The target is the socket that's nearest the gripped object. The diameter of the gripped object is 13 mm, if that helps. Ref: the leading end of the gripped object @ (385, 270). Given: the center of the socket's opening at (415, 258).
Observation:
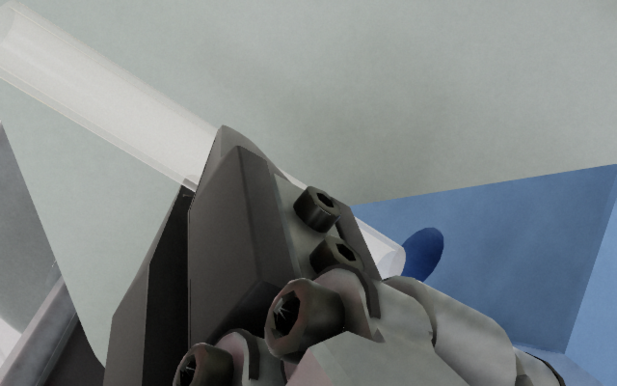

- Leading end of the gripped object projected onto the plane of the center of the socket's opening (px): (407, 286)
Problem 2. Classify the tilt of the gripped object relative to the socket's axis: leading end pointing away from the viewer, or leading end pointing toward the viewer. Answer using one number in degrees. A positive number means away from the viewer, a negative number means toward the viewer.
-1
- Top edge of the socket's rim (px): (437, 228)
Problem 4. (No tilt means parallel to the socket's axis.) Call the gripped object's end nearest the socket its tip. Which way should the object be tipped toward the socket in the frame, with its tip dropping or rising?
dropping
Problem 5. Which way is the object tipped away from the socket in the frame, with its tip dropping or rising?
rising
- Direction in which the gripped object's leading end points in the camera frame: [0.81, 0.51, 0.30]
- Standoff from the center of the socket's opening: 7 mm
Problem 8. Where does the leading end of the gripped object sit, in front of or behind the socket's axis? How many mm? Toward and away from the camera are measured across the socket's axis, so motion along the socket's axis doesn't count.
4 mm in front
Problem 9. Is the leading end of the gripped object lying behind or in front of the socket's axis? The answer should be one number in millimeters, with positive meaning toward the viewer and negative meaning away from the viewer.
4
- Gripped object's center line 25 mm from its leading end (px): (294, 214)
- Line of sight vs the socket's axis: 58°
